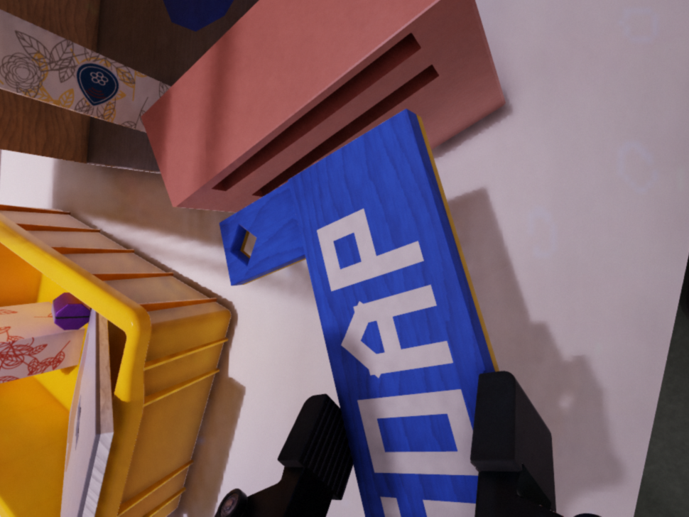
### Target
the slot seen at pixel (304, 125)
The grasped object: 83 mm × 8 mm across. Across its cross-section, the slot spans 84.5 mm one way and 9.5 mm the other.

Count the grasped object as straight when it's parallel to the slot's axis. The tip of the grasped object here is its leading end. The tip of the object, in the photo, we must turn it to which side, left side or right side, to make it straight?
left
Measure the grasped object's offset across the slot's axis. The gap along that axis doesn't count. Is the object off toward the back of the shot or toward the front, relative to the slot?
Toward the front
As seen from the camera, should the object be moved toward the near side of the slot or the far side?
far
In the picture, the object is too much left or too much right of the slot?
Too much left
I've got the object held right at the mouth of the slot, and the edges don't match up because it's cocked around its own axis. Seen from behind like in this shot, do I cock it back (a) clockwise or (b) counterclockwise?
a
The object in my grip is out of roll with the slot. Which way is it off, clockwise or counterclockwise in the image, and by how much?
Counterclockwise, by 9°.
